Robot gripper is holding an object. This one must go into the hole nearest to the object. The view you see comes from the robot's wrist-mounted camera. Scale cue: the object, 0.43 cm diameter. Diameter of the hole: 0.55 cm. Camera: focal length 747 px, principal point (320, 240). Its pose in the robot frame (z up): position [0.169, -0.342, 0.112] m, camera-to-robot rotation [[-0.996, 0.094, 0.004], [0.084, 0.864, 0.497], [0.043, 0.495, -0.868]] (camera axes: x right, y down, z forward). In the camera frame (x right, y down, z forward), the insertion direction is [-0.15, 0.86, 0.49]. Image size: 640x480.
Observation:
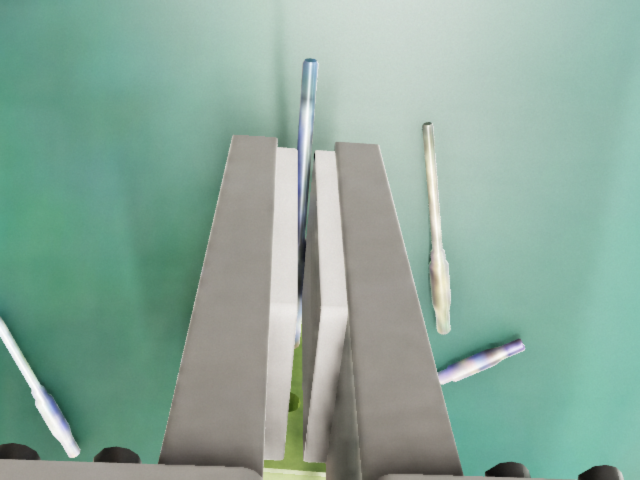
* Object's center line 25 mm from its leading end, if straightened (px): (310, 220)
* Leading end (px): (290, 345)
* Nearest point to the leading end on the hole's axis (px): (293, 352)
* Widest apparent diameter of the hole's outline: 30 px
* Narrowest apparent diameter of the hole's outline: 20 px
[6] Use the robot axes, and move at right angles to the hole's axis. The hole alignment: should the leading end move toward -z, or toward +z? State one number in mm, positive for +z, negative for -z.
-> +2
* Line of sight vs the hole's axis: 49°
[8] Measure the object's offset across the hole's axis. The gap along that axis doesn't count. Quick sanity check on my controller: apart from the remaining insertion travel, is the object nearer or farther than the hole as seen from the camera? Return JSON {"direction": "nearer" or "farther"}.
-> {"direction": "farther"}
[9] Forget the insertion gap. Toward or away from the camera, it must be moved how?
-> Toward the camera
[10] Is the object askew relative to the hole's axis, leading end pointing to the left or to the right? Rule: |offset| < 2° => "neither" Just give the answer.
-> Right
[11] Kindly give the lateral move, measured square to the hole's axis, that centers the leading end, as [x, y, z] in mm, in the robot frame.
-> [-0.5, 0.1, 1.9]
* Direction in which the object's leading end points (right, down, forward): [-0.08, 0.85, 0.52]
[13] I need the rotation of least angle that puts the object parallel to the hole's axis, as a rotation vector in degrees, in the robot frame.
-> [2, 0, -4]
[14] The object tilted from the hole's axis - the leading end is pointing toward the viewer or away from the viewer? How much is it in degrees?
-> Away, 3°
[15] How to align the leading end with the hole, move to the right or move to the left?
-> Right
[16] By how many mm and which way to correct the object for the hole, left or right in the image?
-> 1 mm right
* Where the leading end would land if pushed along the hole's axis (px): (282, 394)
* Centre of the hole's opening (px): (285, 401)
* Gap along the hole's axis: 11 mm
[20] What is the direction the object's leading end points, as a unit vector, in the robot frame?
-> [0.16, 0.99, -0.04]
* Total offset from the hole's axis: 2 mm
